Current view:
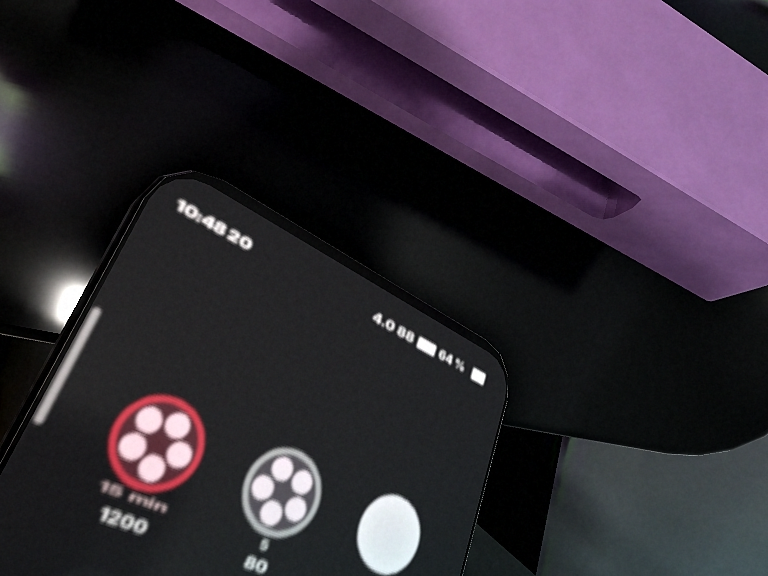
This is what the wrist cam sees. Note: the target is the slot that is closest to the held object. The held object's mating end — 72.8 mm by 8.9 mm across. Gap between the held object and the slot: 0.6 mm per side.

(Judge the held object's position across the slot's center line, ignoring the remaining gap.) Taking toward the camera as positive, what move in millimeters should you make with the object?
26 mm

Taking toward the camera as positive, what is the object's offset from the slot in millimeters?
-26 mm

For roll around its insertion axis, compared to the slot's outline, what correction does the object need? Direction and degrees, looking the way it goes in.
Counterclockwise 11.7°

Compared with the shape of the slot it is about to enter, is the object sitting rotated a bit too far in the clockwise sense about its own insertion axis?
Yes

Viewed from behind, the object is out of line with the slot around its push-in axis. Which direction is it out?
Clockwise
